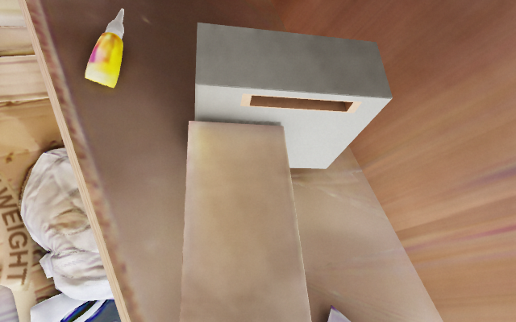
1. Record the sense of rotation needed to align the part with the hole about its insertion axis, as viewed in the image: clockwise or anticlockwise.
anticlockwise
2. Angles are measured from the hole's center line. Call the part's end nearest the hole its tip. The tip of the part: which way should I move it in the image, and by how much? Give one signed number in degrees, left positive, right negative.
-2°
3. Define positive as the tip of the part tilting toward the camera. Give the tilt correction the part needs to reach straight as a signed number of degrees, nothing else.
5
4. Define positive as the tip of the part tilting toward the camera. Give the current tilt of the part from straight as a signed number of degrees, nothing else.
-5
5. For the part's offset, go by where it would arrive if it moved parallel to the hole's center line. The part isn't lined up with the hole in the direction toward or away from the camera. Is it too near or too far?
Too far
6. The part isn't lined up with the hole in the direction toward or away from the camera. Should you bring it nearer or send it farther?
Nearer
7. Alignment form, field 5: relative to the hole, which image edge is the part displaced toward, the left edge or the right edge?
Left edge
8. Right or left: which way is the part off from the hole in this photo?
It's off to the left.
